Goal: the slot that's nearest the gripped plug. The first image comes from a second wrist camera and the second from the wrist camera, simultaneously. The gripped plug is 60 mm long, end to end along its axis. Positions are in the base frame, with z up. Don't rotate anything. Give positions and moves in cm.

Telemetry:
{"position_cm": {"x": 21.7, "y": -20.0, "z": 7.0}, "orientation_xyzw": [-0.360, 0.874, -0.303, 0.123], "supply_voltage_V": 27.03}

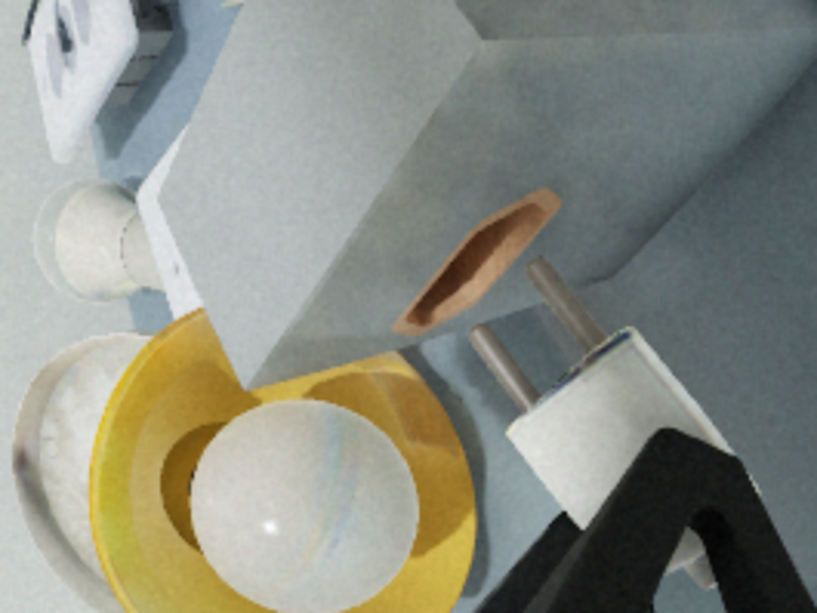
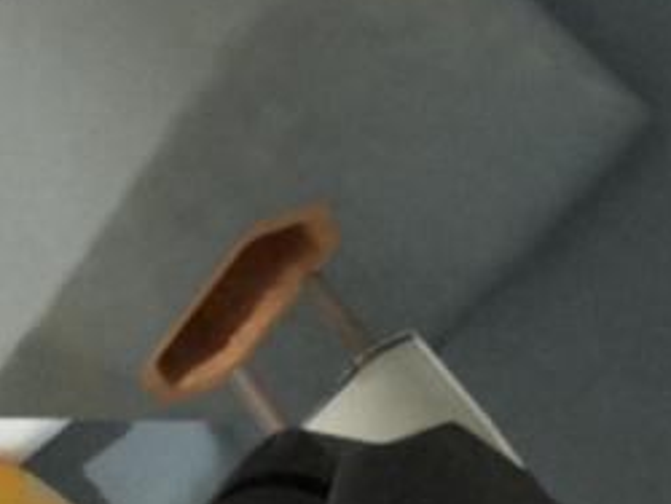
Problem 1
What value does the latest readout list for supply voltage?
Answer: 27.03 V
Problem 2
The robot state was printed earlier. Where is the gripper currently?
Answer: {"x": 21.7, "y": -20.0, "z": 7.0}
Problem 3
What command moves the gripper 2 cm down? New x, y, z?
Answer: {"x": 21.7, "y": -20.0, "z": 5.0}
